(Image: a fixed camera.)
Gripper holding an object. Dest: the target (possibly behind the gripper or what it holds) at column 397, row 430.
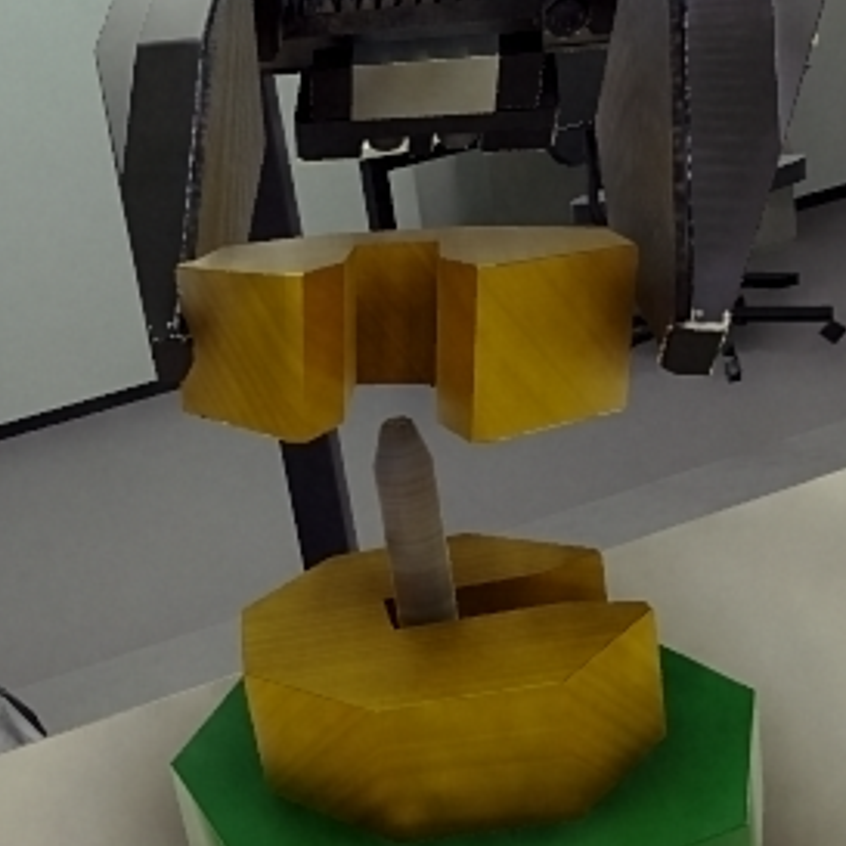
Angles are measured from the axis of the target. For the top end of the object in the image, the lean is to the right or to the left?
right

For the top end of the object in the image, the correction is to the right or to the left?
left

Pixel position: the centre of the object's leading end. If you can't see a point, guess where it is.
(394, 392)

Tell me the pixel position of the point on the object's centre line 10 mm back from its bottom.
(395, 281)

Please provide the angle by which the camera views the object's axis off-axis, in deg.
78°

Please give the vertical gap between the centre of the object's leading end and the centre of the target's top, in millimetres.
3.6 mm

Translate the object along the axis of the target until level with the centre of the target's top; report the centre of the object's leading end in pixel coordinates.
(400, 429)

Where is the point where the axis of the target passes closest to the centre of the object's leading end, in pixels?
(391, 393)

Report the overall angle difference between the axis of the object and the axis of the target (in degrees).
9°
